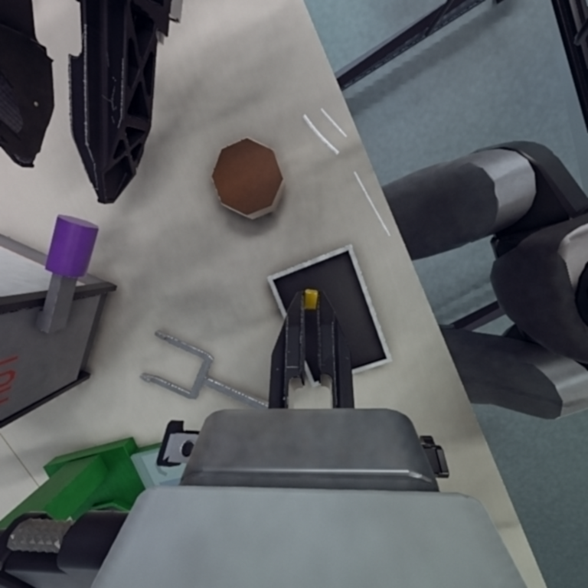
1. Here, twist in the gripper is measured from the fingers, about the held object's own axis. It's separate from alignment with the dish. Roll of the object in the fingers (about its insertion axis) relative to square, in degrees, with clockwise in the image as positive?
9°

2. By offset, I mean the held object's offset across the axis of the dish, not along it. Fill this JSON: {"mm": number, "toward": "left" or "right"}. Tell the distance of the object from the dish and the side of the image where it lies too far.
{"mm": 14.7, "toward": "left"}

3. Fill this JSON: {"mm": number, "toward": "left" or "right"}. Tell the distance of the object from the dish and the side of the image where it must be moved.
{"mm": 14.7, "toward": "right"}

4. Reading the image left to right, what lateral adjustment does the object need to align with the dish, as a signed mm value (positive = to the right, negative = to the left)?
+14.7 mm

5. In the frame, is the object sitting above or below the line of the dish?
Above

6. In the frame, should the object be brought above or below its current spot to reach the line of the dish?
Below

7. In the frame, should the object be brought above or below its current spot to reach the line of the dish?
Below
